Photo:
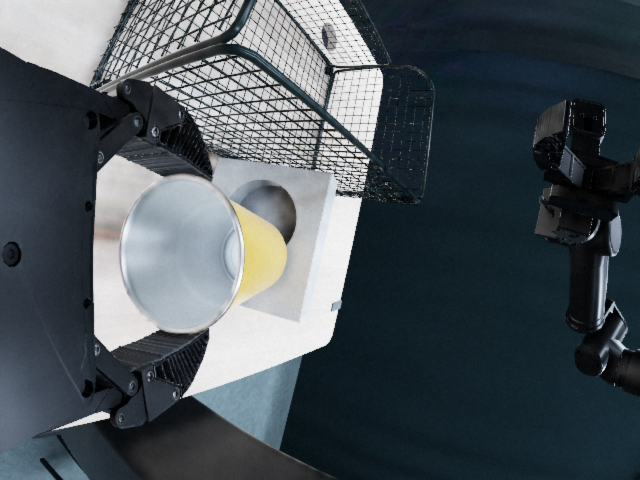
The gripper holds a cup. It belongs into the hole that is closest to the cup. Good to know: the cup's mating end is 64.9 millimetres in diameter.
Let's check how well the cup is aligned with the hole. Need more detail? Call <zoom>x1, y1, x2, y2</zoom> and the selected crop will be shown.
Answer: <zoom>120, 120, 360, 360</zoom>
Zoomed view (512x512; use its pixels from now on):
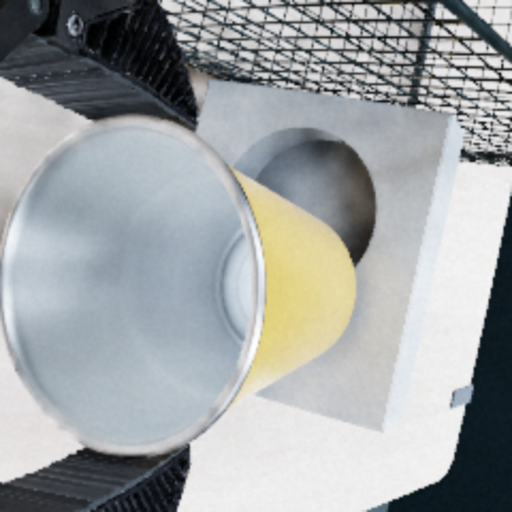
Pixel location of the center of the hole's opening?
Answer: (294, 211)
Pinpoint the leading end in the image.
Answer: (284, 287)
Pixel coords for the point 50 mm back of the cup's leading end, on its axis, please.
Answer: (224, 286)
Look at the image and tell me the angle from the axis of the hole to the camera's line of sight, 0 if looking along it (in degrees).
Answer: 23 deg
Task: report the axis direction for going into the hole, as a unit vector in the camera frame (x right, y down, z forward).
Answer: [0.19, 0.05, 0.98]
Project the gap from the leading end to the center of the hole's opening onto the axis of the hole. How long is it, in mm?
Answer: 2 mm
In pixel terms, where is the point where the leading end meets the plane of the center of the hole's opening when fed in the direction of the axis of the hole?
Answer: (286, 287)
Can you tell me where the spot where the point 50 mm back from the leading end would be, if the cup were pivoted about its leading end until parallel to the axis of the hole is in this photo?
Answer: (225, 286)
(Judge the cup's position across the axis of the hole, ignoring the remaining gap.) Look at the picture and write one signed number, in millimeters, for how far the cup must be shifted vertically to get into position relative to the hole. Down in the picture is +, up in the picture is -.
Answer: -30 mm
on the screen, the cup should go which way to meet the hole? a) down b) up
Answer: b
